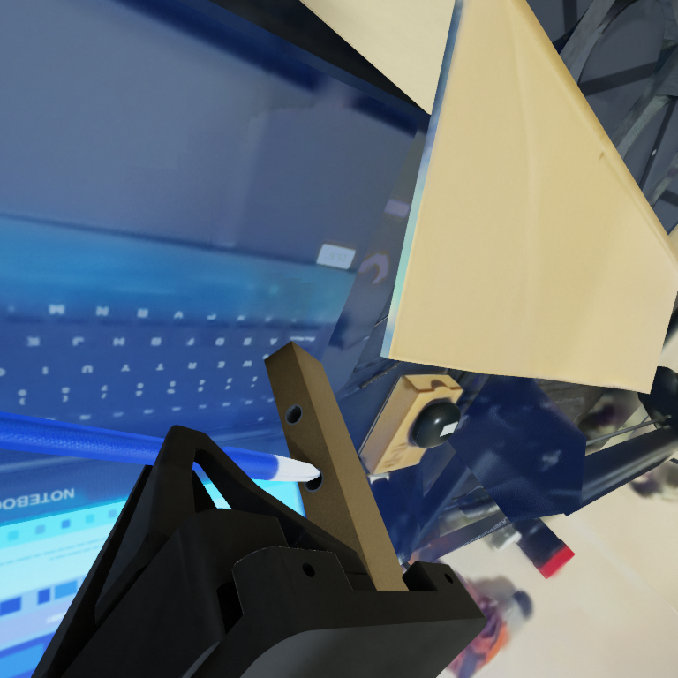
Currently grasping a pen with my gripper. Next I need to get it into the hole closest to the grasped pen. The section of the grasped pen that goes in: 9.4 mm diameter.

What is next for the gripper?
Tilt the pen's rear end 7 degrees toward the top of the picture and 4 degrees toward the viewer, pivoting on its leading end. Shift the pen 3.5 mm toward the bottom of the picture and 2.1 mm away from the viewer. Then slide it straight in.
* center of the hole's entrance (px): (313, 479)
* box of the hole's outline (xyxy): [304, 469, 322, 490]
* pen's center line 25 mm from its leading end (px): (285, 469)
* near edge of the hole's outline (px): (321, 482)
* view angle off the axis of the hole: 35 degrees
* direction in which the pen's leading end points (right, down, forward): [0.59, 0.33, 0.74]
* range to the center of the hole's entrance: 22.5 cm
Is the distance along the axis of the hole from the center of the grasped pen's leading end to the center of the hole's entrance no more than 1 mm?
yes
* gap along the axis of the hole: 0.6 mm
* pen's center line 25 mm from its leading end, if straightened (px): (290, 463)
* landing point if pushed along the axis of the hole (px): (318, 474)
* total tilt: 8 degrees
